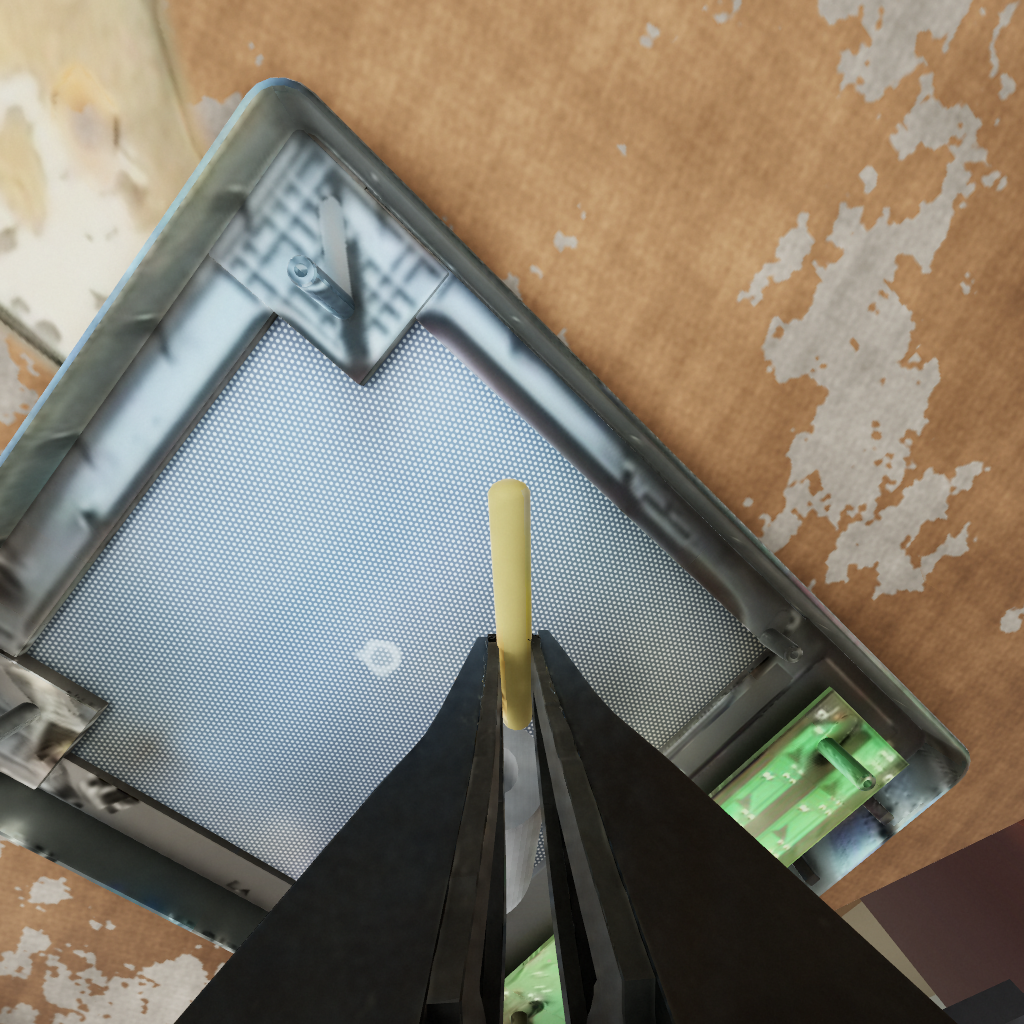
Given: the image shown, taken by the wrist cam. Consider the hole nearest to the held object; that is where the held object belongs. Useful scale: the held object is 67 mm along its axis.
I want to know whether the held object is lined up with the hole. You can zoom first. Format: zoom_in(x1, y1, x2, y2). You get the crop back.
zoom_in(390, 620, 600, 830)
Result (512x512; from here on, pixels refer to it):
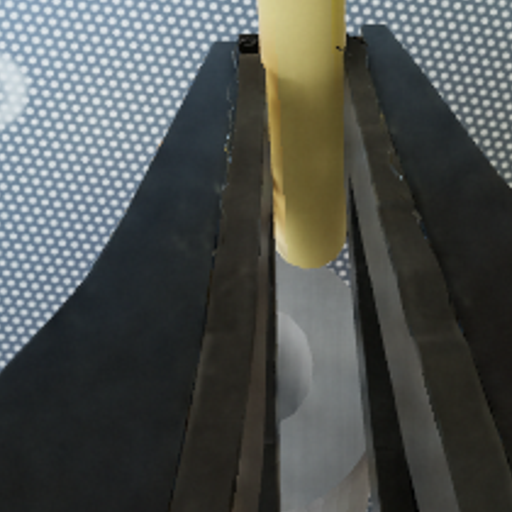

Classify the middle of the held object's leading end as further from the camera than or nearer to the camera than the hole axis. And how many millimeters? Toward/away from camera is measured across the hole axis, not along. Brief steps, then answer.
Leading end at (309, 245), hole at (256, 363)
Gap along the axis ≈ 15.7 mm
Pushed straight in, it lands at (300, 336)
Its miss has a component of 31.9 px further from the camera
Scale that way ≈ 9.06 px/mm
Offset = 31.9 / 9.06 = 3.5 mm
Answer: 3.5 mm further

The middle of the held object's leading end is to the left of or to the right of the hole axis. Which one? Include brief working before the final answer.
Leading end at (309, 245), hole at (256, 363)
Gap along the axis ≈ 15.7 mm
Pushed straight in, it lands at (300, 336)
Its miss has a component of 41.3 px to the right
Scale that way ≈ 8.83 px/mm
Offset = 41.3 / 8.83 = 4.7 mm
Answer: right

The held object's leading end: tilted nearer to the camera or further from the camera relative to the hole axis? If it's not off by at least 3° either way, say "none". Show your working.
Leading end at (309, 245)
30 mm back along its center line: (302, 35)
If it were straight, that would be at (332, 32)
The difference has a component of 5.7 px nearer to the camera
At about 7.65 px/mm, that's 5.7 / 7.65 = 0.7 mm
Its back end leans asin(0.7 / 30) = 1° that way, so its leading end points further from the camera
Answer: none

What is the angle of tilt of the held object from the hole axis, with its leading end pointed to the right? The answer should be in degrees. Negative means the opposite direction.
5

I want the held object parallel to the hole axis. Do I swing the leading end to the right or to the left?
left
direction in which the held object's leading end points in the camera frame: [0.03, 0.90, 0.44]
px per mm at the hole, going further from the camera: 9.3
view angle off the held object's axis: 35°
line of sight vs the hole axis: 30°
